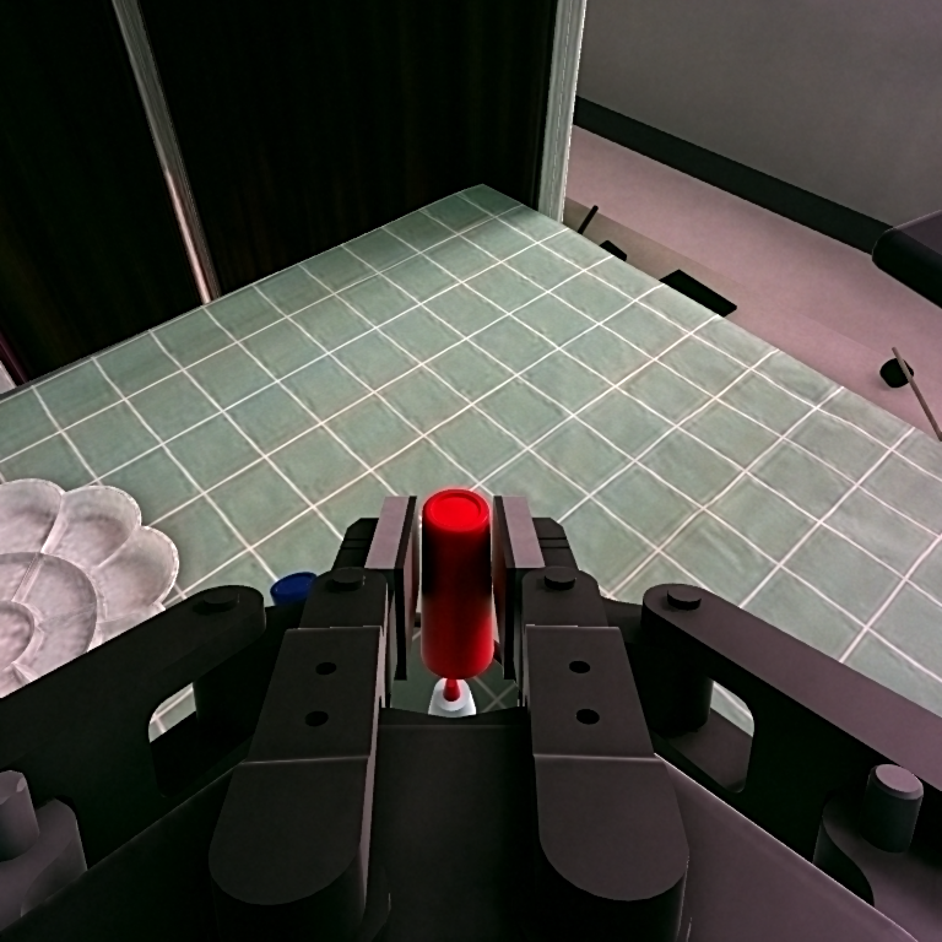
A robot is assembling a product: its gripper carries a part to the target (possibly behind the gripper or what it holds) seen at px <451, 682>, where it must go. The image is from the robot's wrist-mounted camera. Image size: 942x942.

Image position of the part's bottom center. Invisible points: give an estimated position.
[457, 649]

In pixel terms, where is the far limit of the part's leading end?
[456, 620]

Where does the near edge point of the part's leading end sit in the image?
[458, 680]

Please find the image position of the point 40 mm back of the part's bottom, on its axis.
[456, 524]

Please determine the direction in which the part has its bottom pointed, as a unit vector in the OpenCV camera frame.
[-0.01, 0.78, 0.63]

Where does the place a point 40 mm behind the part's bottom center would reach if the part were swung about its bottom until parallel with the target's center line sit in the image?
[455, 554]

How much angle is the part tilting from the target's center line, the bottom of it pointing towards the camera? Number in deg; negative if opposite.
11

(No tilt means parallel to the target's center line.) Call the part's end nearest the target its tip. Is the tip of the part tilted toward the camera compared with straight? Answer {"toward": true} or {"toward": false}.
{"toward": true}

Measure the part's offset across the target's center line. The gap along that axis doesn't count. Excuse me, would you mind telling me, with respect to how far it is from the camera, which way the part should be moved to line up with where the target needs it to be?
Farther from the camera
